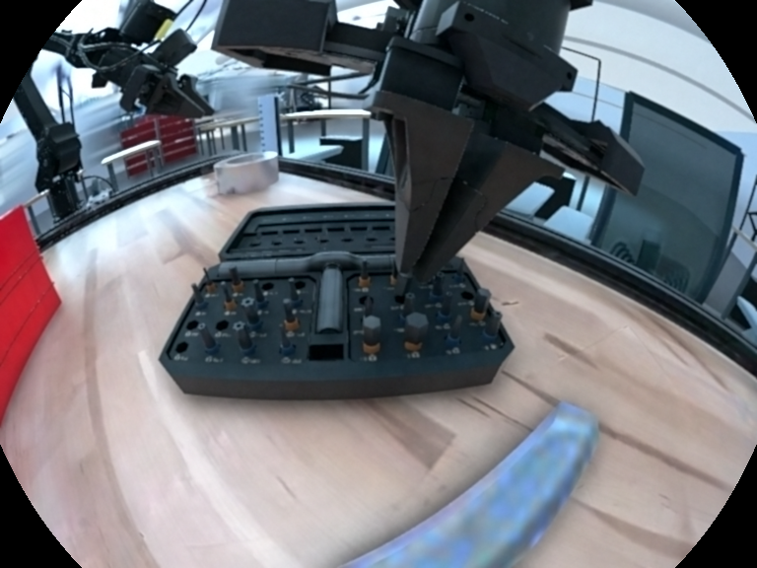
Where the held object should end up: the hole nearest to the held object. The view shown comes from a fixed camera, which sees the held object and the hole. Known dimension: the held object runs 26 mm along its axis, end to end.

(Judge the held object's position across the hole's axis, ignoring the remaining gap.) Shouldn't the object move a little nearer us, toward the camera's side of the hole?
No
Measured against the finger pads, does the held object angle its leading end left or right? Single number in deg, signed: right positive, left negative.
-1.2
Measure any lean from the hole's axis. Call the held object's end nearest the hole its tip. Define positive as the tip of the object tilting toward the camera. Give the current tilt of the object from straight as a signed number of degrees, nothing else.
16.2
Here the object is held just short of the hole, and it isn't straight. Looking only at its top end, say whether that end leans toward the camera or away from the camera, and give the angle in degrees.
Away from the camera, 16.2°
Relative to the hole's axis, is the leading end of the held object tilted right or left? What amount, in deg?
11.0° left
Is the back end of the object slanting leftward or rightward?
It slants rightward.
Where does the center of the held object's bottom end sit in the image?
(400, 293)
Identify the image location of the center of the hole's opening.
(401, 299)
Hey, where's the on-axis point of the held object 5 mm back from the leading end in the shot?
(402, 284)
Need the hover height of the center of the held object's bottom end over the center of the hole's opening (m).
0.005
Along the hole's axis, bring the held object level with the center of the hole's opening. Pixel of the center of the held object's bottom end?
(399, 302)
